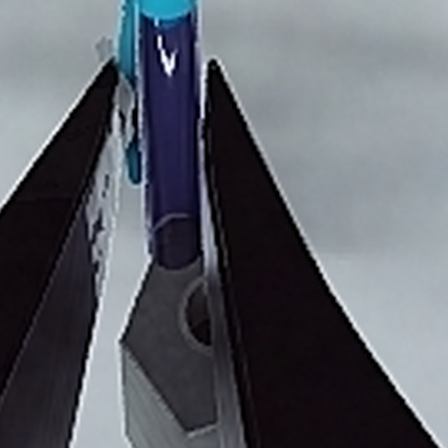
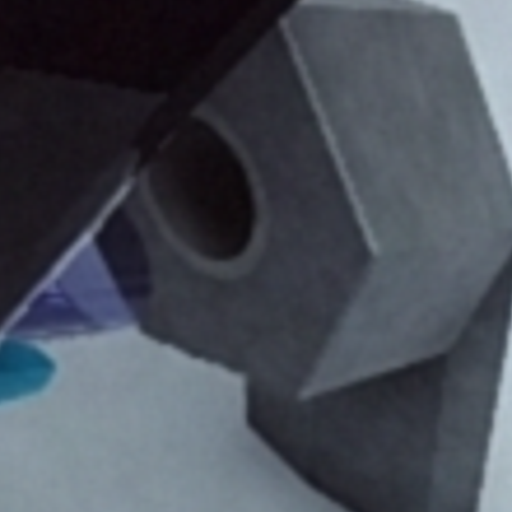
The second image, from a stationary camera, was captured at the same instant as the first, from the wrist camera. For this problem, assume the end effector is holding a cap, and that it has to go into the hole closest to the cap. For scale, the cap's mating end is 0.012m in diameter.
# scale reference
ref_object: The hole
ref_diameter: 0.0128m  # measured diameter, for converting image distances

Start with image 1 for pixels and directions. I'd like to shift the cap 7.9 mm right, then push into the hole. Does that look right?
Not yet. Tilt the cap's rear end 4.2° away from the camera, pivoting on its leading end. Then make that move, and slide it straight in.
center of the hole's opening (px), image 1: x=215, y=311
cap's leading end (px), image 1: x=175, y=238
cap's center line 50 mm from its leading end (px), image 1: x=168, y=31
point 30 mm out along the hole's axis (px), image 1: x=213, y=195
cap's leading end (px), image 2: x=93, y=255
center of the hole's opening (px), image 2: x=199, y=189
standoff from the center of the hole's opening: 20.0 mm
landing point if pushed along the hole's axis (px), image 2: x=267, y=228
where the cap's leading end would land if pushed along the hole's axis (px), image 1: x=178, y=315
